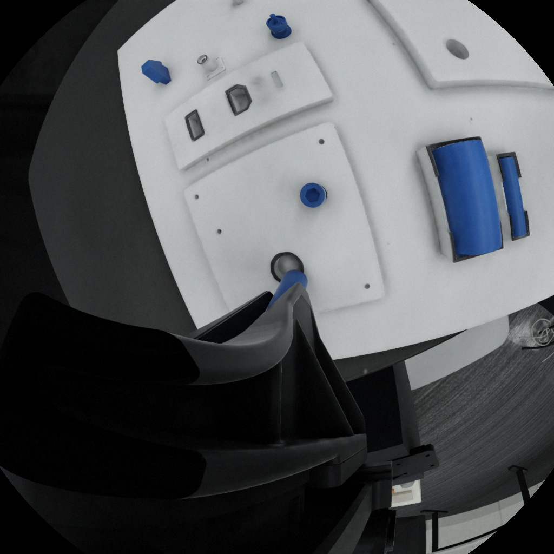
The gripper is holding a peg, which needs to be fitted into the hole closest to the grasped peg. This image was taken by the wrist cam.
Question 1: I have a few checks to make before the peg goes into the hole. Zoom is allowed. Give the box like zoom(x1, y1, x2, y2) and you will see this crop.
zoom(240, 220, 340, 320)
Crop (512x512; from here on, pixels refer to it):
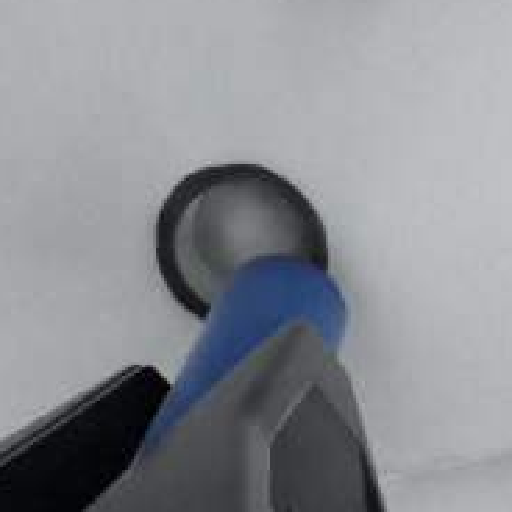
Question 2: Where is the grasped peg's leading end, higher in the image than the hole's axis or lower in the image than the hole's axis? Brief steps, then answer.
Leading end at (282, 313), hole at (240, 250)
Gap along the axis ≈ 2.8 mm
Pushed straight in, it lands at (287, 305)
Its miss has a component of 50.2 px down in the image
Scale that way ≈ 7.7 px/mm
Offset = 50.2 / 7.7 = 6.5 mm
Final answer: Lower
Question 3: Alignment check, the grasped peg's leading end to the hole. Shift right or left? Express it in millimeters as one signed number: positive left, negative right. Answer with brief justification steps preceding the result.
Leading end at (282, 313), hole at (240, 250)
Gap along the axis ≈ 2.8 mm
Pushed straight in, it lands at (287, 305)
Its miss has a component of 48.1 px right
Scale that way ≈ 7.94 px/mm
Offset = 48.1 / 7.94 = 6.1 mm
Final answer: +6.1
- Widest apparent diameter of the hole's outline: 140 px
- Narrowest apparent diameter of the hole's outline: 128 px
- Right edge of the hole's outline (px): (309, 257)
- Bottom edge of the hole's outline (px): (239, 316)
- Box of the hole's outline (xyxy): [174, 182, 308, 316]
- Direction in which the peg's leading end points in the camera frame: [0.25, -0.42, 0.87]
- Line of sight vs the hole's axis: 22 deg
